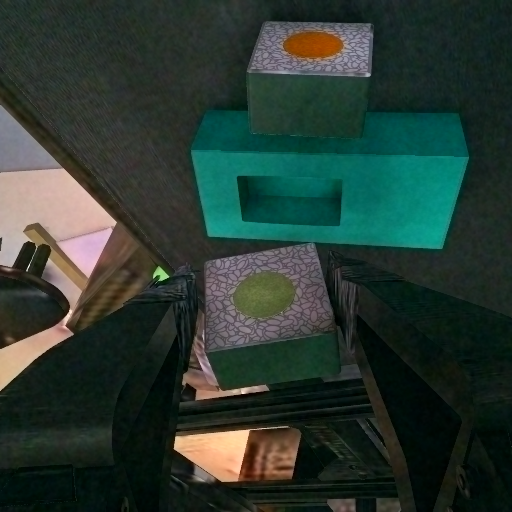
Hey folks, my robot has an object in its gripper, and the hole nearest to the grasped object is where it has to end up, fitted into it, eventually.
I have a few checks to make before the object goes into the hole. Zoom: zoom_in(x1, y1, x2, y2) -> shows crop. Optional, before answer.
zoom_in(110, 130, 400, 420)
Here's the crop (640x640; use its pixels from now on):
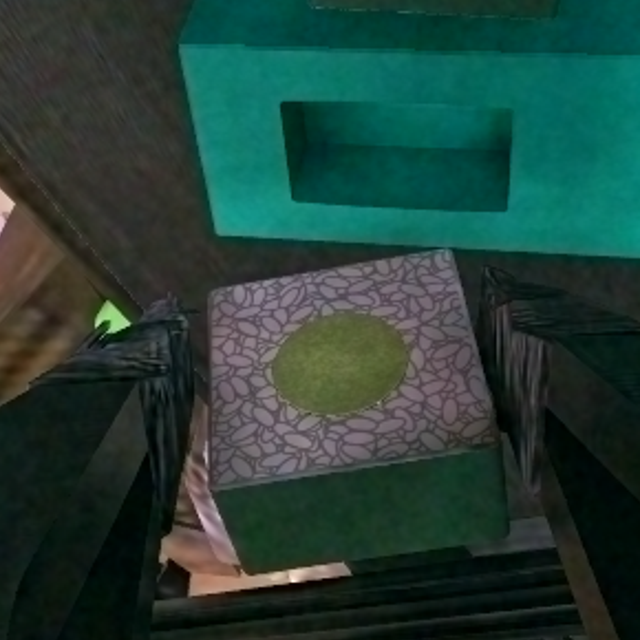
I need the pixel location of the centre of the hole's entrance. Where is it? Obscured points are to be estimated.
(396, 158)
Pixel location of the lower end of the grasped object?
(339, 313)
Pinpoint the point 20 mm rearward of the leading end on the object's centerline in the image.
(351, 414)
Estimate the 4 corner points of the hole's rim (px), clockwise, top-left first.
(278, 98), (515, 106), (507, 213), (292, 203)
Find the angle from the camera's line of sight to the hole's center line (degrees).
41
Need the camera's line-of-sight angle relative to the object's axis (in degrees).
46
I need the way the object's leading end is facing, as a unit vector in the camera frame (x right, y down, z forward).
[-0.07, -0.69, 0.72]
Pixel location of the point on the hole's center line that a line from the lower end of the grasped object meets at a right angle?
(373, 306)
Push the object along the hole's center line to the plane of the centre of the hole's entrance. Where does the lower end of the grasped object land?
(367, 166)
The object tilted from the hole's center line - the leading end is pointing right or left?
Left
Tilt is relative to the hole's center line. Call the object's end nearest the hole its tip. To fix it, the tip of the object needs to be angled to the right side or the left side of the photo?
It needs to be angled to the right side.
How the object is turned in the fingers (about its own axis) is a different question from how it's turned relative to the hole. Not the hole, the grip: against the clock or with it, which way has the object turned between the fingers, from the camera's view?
against
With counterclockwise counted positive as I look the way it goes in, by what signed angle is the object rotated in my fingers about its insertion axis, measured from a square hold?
8°
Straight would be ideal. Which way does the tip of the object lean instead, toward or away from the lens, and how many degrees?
Away from the lens, 5°
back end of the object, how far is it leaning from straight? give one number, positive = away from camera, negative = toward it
-5°
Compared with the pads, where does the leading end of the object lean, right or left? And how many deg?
0 degrees
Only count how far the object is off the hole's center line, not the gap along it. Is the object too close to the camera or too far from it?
Too far
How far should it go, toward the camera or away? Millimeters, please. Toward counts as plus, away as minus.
+3.0 mm
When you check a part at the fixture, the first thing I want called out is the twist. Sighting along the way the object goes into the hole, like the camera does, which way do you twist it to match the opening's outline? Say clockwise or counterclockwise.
clockwise
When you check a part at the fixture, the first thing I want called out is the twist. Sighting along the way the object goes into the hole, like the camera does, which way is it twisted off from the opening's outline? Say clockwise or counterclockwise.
counterclockwise
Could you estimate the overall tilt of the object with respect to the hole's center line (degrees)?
13
